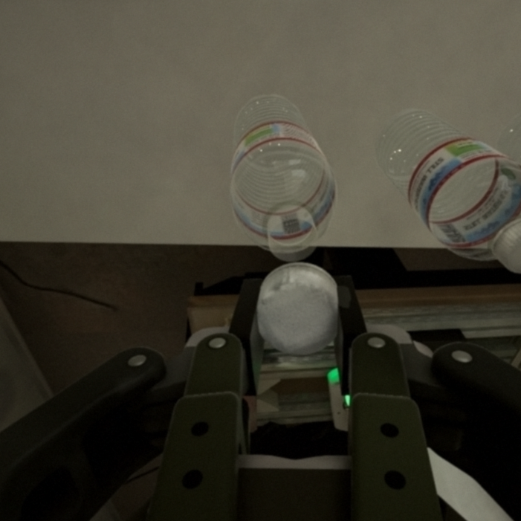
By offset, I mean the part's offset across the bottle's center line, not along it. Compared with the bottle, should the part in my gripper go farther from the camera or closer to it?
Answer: It should go farther from the camera.
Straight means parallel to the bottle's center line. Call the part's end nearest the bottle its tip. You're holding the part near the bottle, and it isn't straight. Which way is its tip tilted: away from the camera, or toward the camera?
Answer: away
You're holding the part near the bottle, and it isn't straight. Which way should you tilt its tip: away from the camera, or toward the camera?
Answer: toward
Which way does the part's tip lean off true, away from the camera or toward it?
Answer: Away
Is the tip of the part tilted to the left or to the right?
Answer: The tip is tilted to the right.
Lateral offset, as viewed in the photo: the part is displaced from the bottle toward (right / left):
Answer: Left
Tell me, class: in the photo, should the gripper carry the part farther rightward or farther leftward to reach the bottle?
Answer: It should carry it farther rightward.
